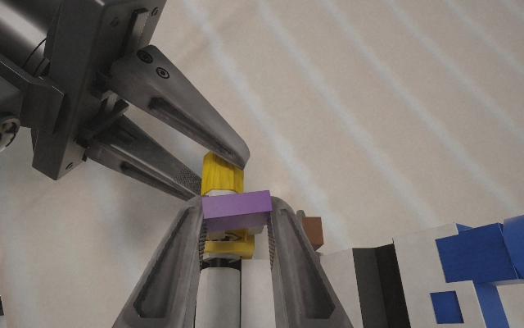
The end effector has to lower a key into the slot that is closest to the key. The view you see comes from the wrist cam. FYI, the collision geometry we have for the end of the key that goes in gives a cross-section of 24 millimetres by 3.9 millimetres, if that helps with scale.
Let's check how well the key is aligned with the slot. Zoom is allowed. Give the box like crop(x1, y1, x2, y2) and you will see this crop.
crop(180, 180, 310, 310)
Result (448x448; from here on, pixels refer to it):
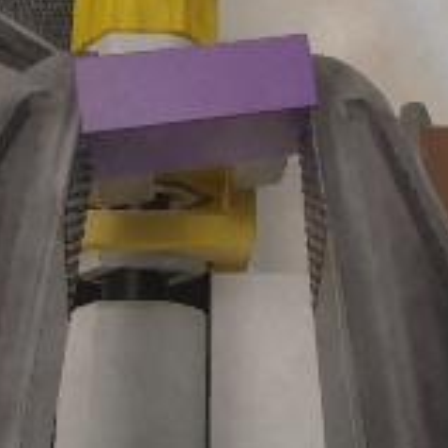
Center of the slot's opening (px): (137, 189)
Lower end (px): (188, 187)
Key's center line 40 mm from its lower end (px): (195, 89)
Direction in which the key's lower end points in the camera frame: [-0.09, 0.44, 0.89]
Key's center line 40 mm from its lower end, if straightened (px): (195, 87)
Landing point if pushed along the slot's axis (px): (188, 188)

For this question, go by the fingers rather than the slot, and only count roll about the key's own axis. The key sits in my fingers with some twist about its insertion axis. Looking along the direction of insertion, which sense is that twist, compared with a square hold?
Counterclockwise

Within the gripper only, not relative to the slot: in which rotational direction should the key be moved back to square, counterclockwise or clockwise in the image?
Clockwise

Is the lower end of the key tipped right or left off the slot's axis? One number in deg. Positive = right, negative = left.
0

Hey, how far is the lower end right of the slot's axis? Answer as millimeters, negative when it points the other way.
6.9

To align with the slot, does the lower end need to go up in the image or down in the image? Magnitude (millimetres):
Down, 0.3 mm

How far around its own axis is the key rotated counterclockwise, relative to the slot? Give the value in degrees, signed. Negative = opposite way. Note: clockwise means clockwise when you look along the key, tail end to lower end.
8
